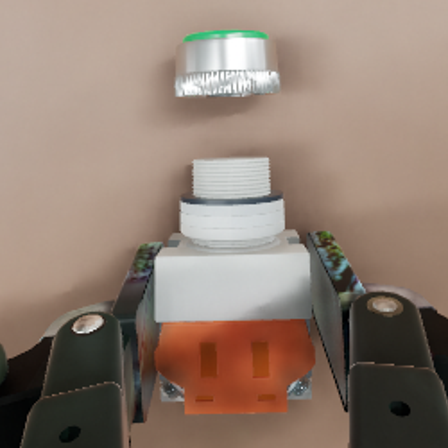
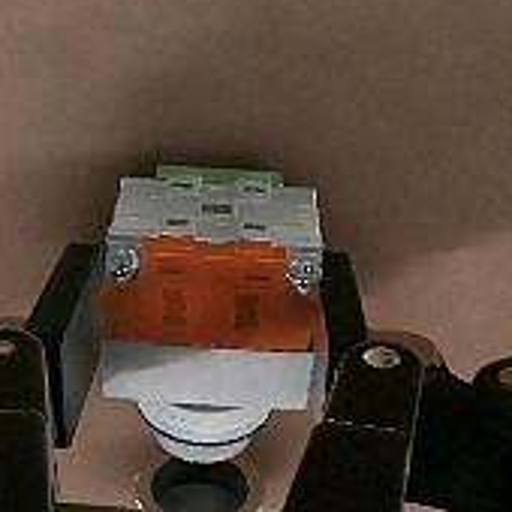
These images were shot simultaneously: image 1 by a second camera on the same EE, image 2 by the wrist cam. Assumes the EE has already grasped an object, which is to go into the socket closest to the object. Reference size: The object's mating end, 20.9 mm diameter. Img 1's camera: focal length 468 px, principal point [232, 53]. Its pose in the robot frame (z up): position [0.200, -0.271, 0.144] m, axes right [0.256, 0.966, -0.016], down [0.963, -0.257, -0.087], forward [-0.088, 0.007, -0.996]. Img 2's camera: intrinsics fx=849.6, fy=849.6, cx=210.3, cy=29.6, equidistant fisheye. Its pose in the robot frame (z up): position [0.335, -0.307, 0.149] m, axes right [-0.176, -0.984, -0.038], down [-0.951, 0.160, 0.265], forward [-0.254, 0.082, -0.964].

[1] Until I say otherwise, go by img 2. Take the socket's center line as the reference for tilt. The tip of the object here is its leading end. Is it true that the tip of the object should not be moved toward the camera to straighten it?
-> No

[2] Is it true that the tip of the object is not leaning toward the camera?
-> Yes
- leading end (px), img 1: [230, 158]
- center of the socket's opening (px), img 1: [228, 95]
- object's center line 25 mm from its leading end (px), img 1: [233, 255]
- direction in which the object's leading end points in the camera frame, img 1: [-0.03, -0.98, 0.18]
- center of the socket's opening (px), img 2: [200, 486]
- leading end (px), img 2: [203, 426]
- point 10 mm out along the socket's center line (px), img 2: [201, 455]
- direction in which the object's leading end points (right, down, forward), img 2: [-0.05, 0.93, 0.36]
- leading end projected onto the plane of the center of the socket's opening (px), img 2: [200, 480]
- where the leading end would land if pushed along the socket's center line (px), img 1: [228, 95]
